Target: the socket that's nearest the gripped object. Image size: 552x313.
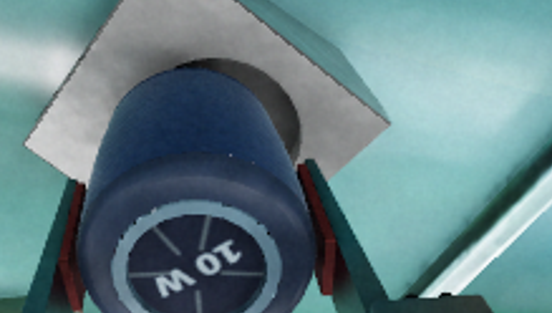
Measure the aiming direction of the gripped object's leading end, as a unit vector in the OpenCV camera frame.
[0.04, -0.44, 0.90]
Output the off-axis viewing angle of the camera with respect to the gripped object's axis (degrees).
25.6 degrees
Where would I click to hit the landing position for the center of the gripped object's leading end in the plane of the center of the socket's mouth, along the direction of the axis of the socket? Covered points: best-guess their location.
(190, 139)
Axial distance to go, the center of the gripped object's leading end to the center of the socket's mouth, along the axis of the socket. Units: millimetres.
Can't tell exactly at this size: roughly 3 to 29 mm. A closer look would settle it.
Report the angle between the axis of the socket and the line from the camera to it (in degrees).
26.1 degrees
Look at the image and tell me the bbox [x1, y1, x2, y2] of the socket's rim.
[133, 58, 301, 210]
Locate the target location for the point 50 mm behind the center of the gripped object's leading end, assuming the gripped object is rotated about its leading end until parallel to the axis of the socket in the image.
(172, 206)
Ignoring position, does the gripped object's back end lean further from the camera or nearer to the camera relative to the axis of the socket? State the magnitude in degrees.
nearer, 2.5 degrees
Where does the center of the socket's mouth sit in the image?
(215, 139)
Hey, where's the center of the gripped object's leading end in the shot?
(188, 145)
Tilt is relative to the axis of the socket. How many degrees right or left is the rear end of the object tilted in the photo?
7.7° right.
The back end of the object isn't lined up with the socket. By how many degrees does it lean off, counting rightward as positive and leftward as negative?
+7.7°
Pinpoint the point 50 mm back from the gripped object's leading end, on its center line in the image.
(192, 204)
